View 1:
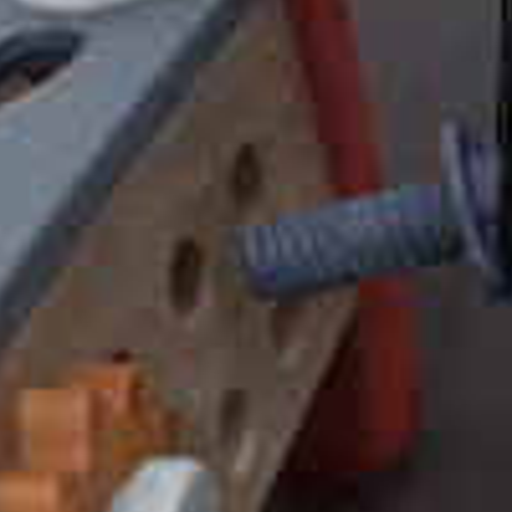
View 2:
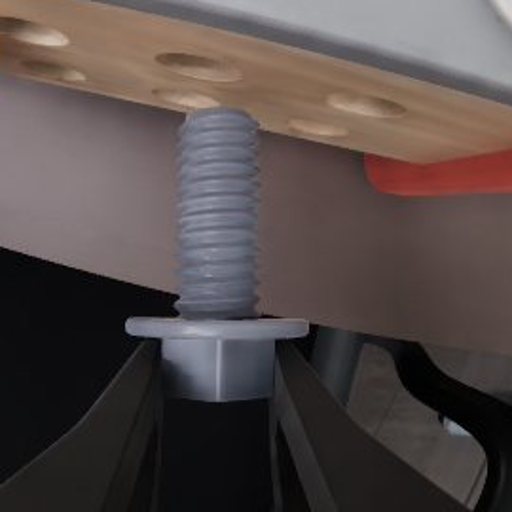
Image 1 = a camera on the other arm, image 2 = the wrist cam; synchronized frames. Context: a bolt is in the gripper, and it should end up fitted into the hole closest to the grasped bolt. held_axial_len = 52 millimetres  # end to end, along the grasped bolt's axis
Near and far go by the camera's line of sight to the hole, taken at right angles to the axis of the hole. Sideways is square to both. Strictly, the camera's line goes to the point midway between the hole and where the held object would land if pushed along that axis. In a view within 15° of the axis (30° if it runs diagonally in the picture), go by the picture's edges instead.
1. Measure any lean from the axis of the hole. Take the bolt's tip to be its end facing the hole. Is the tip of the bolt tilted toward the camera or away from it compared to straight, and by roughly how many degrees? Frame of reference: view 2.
Away from the camera, 10°
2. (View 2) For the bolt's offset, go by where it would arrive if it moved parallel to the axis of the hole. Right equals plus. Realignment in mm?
-6.4 mm
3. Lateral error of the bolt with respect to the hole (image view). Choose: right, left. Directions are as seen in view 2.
Right
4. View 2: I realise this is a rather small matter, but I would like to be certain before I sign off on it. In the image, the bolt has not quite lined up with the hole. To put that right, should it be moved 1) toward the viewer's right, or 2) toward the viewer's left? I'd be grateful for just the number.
2
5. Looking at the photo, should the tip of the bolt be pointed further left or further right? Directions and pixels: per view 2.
It should be pointed further right.
